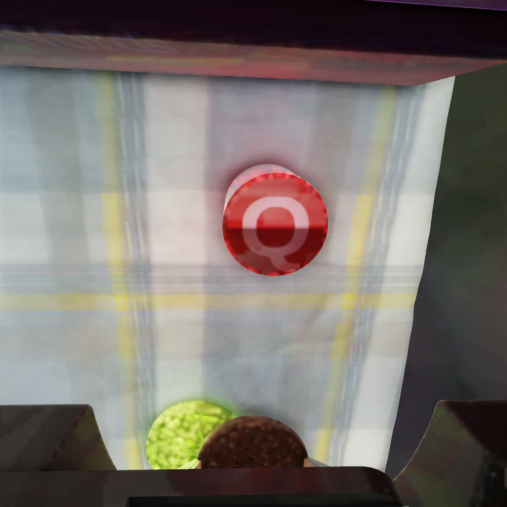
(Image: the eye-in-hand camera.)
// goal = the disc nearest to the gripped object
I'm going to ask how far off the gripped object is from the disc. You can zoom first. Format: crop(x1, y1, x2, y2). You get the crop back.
crop(110, 197, 420, 507)
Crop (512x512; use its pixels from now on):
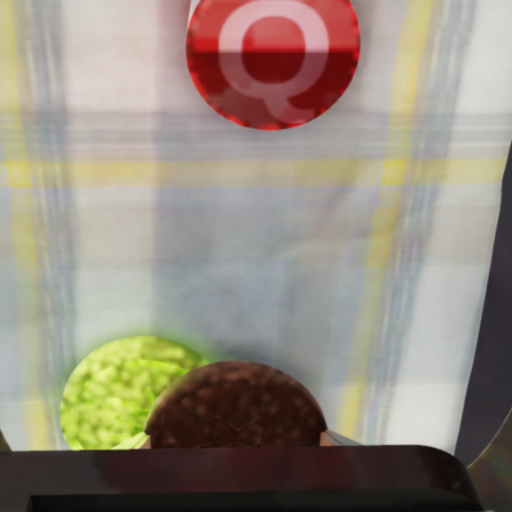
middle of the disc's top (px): (140, 421)
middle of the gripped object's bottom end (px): (235, 437)
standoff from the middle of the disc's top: 6.8 mm
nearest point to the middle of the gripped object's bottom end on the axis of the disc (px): (137, 444)
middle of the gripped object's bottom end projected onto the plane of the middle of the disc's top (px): (234, 414)
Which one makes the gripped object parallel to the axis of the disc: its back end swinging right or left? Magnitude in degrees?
1.4° right
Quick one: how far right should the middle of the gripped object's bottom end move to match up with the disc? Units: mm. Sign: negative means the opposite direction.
-25.2
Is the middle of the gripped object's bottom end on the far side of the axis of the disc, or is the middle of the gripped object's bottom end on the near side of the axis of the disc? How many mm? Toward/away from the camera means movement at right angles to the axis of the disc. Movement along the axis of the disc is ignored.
2.2 mm to the near side
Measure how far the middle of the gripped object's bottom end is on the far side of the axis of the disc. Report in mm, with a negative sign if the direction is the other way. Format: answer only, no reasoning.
-2.2
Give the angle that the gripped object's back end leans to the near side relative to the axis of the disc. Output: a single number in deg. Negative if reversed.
13.3
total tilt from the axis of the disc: 13.4°
